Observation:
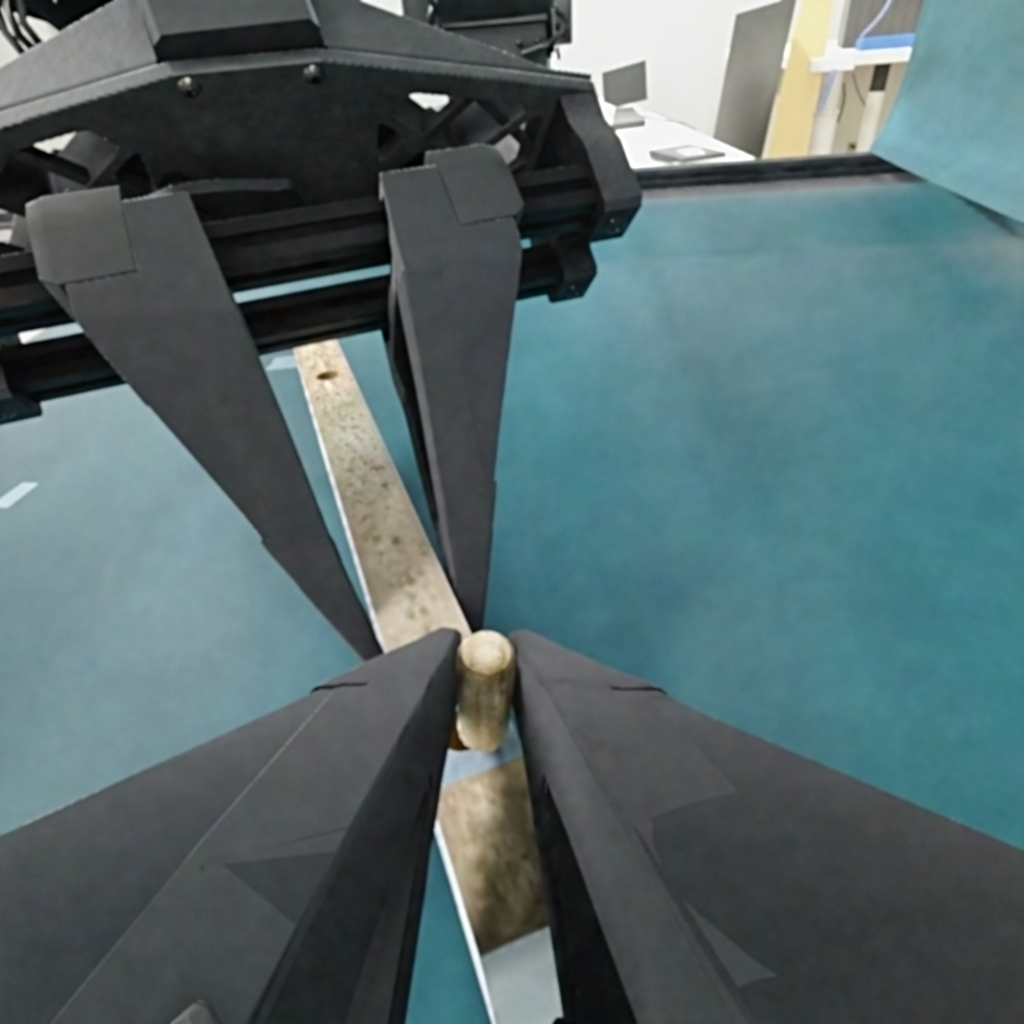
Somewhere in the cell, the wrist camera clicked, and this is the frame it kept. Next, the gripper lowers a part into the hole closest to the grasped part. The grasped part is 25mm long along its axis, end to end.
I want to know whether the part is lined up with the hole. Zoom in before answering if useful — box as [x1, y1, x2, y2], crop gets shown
[380, 550, 670, 840]
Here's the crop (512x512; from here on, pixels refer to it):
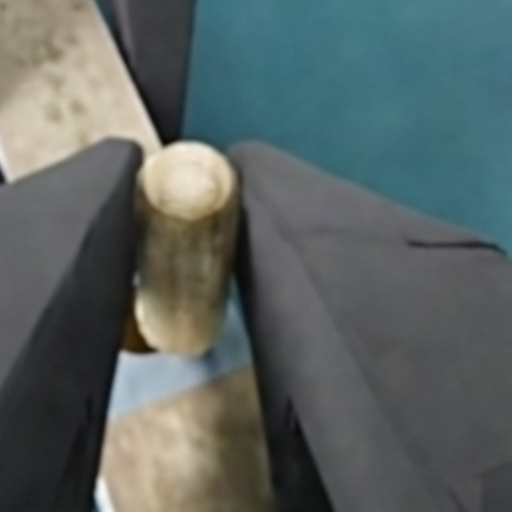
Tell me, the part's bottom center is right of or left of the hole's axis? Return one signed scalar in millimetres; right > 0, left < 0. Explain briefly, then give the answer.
Bottom at (183, 320), hole at (144, 318)
Gap along the axis ≈ 2.9 mm
Pushed straight in, it lands at (186, 339)
Its miss has a component of 36.9 px right
Scale that way ≈ 10.78 px/mm
Offset = 36.9 / 10.78 = 3.4 mm
So: 3.4
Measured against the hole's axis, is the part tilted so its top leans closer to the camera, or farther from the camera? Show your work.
Bottom at (183, 320)
20 mm back along its center line: (186, 211)
If it were straight, that would be at (159, 172)
The difference has a component of 40.3 px closer to the camera
At about 9.69 px/mm, that's 40.3 / 9.69 = 4.2 mm
Its top leans asin(4.2 / 20) = 12° that way, so its bottom points farther from the camera
So: Closer
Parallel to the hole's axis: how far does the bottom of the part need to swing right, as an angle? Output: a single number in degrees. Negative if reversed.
4
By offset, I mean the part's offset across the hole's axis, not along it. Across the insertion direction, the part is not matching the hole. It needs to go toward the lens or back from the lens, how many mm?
Back from the lens, 3.2 mm.
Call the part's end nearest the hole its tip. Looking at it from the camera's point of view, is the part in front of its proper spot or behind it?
front
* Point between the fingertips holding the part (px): (186, 167)
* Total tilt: 13°
